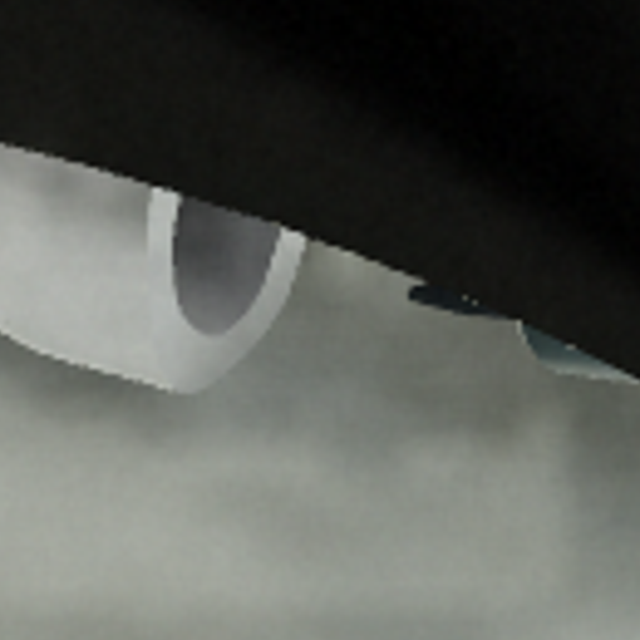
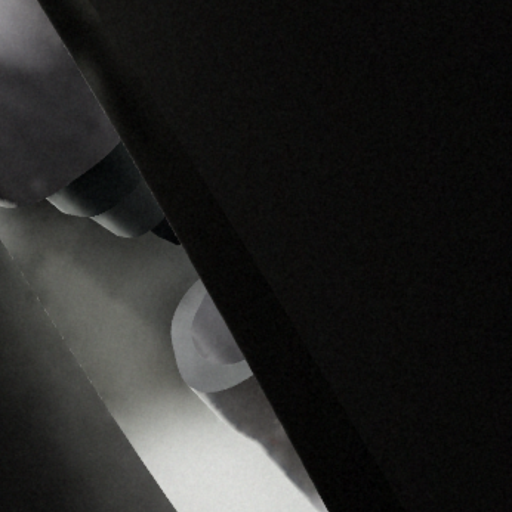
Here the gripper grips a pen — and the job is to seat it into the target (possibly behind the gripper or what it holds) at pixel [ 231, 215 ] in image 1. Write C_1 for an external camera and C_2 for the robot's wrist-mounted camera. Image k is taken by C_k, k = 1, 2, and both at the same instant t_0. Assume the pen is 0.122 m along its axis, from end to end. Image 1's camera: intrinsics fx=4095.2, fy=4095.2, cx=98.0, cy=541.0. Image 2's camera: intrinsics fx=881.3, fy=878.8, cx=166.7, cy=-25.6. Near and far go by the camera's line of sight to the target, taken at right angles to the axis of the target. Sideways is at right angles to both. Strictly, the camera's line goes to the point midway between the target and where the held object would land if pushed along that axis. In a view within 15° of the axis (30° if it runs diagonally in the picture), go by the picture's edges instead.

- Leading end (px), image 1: (410,294)

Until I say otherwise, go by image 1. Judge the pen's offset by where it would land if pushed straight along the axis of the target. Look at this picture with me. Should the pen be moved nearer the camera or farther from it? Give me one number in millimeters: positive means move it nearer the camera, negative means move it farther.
+2.2 mm

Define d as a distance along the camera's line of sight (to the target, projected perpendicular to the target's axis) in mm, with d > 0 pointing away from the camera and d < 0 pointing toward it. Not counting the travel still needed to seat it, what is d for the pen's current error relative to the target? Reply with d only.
2.2
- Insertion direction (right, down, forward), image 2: [0.55, 0.76, 0.35]
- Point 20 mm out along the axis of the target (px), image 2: (124,172)
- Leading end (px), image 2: (178,242)

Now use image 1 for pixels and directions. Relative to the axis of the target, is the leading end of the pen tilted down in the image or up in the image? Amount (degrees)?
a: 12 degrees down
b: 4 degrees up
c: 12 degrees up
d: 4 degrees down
a

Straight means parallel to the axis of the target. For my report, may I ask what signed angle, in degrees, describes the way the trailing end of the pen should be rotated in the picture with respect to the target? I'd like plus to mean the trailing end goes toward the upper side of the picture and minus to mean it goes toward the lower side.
-12°
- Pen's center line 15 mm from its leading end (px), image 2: (97,159)
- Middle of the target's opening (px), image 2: (240,311)
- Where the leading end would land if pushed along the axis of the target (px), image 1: (243,256)
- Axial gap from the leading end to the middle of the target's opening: 8.8 mm

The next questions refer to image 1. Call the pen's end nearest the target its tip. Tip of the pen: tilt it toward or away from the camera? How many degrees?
Toward, 8°

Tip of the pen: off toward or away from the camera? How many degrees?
Away, 8°
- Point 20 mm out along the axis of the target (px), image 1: (627,304)

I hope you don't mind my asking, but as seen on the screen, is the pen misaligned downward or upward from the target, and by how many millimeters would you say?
Downward, 1.7 mm

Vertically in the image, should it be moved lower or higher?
Higher
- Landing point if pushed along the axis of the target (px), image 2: (226,299)
